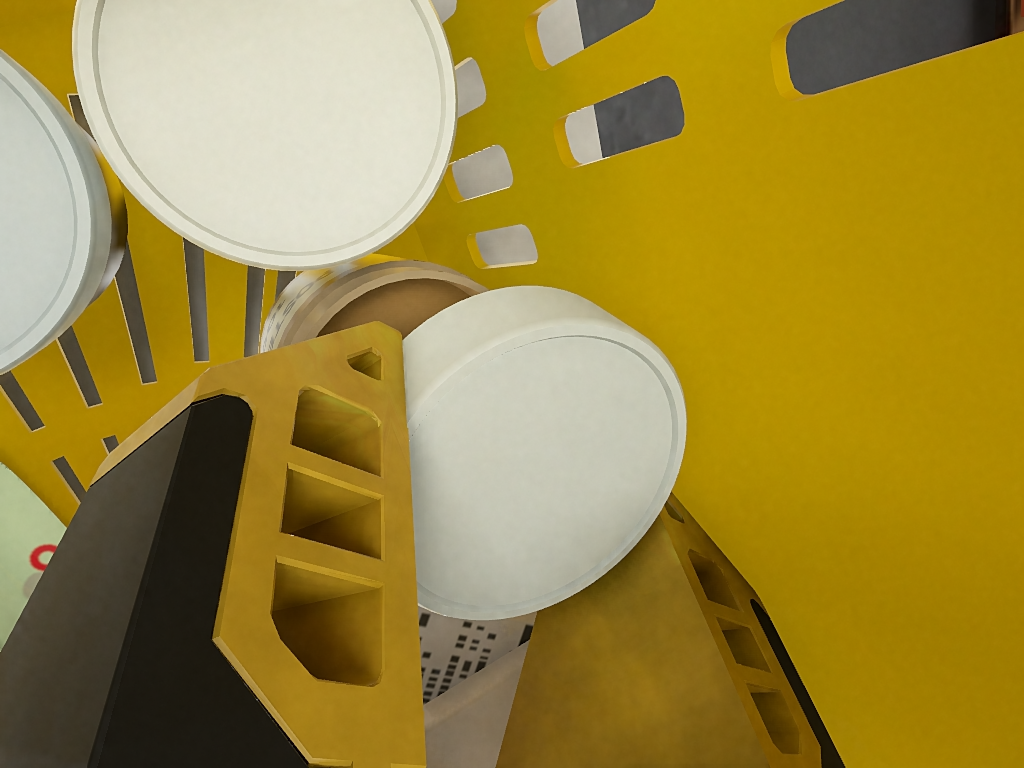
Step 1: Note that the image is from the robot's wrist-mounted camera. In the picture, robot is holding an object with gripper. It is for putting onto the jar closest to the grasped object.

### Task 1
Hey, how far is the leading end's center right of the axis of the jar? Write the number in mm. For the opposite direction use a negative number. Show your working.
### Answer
Leading end at x=505, y=437, jar at x=423, y=403
Gap along the axis ≈ 14.7 mm
Pushed straight on, it lands at x=475, y=415
Its miss has a component of 51.7 px right
Scale that way ≈ 5.11 px/mm
Offset = 51.7 / 5.11 = 10.1 mm
Final answer: 10.1

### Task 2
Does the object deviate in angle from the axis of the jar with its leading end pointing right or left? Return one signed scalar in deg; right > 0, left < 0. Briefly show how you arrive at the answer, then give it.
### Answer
Leading end at x=505, y=437
10 mm back along its center line: x=530, y=468
If it were straight, that would be at x=529, y=455
The difference has a component of 2.0 px right
At about 5.78 px/mm, that's 2.0 / 5.78 = 0.3 mm
Its back end leans asin(0.3 / 10) = 2° that way, so its leading end points left
Final answer: -2

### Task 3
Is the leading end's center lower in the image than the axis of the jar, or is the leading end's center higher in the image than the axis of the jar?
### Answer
lower

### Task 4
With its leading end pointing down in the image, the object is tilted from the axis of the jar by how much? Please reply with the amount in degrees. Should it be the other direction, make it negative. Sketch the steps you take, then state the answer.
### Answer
Leading end at x=505, y=437
10 mm back along its center line: x=530, y=468
If it were straight, that would be at x=529, y=455
The difference has a component of 14.0 px down in the image
At about 5.96 px/mm, that's 14.0 / 5.96 = 2.3 mm
Its back end leans asin(2.3 / 10) = 13° that way, so its leading end points up in the image
Final answer: -13
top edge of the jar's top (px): x=419, y=268
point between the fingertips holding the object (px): x=505, y=406
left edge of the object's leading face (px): x=345, y=461
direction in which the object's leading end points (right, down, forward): [-0.42, -0.43, 0.80]
